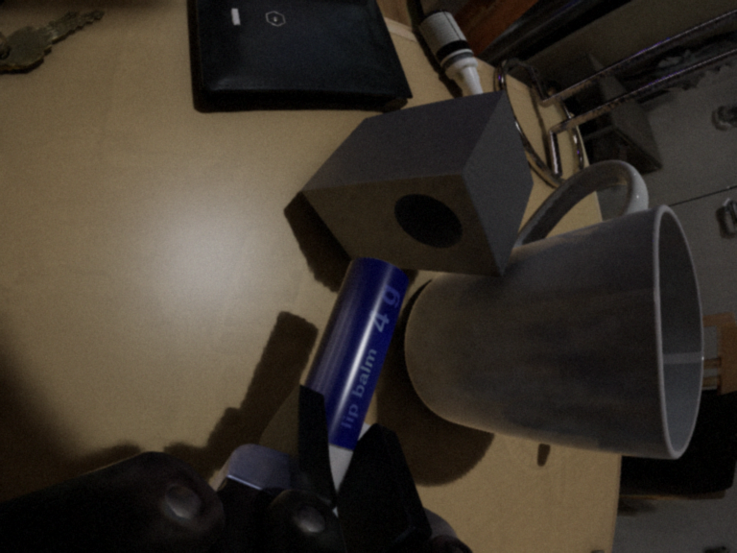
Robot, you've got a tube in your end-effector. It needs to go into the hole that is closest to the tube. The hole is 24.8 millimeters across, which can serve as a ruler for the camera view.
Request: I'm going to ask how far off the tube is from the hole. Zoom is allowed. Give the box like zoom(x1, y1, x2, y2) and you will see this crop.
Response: zoom(190, 80, 530, 420)
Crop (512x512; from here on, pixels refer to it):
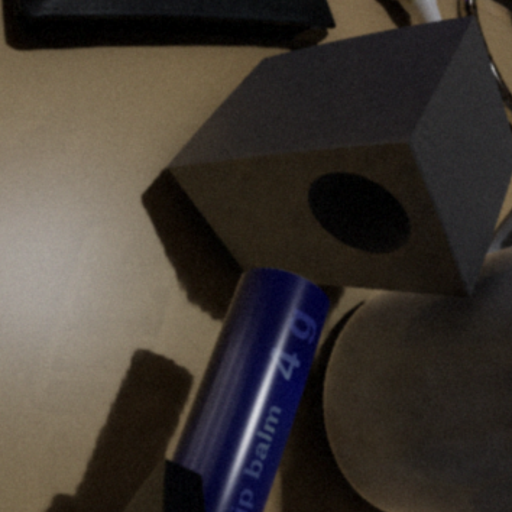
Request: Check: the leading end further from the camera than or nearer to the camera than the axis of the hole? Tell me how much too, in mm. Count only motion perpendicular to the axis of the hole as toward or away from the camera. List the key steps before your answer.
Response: Leading end at [285, 291], hole at [358, 215]
Gap along the axis ≈ 24.7 mm
Pushed straight in, it lands at [335, 207]
Its miss has a component of 5.1 px further from the camera
Scale that way ≈ 2.7 px/mm
Offset = 5.1 / 2.7 = 1.9 mm
So: 1.9 mm further
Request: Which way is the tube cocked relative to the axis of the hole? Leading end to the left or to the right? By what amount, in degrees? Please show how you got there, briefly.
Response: Leading end at [285, 291]
30 mm back along its center line: [237, 429]
If it were straight, that would be at [210, 415]
The difference has a component of 30.1 px to the right
At about 5.42 px/mm, that's 30.1 / 5.42 = 5.6 mm
Its back end leans asin(5.6 / 30) = 11° that way, so its leading end points to the left
So: 11° left
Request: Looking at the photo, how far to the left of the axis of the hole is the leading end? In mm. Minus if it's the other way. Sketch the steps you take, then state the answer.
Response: Leading end at [285, 291], hole at [358, 215]
Gap along the axis ≈ 24.7 mm
Pushed straight in, it lands at [335, 207]
Its miss has a component of 23.2 px to the left
Scale that way ≈ 4.46 px/mm
Offset = 23.2 / 4.46 = 5.2 mm
So: +5.2
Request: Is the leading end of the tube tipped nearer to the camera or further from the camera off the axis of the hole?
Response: nearer
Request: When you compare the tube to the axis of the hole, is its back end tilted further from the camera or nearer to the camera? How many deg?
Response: 2° further
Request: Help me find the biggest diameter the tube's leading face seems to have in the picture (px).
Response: 93
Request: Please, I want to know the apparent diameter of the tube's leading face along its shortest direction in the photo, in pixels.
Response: 39
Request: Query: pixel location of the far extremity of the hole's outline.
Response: [341, 241]
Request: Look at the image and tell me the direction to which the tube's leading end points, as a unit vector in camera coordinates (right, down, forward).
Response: [0.31, -0.86, 0.41]
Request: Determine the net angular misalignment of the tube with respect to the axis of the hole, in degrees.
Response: 11
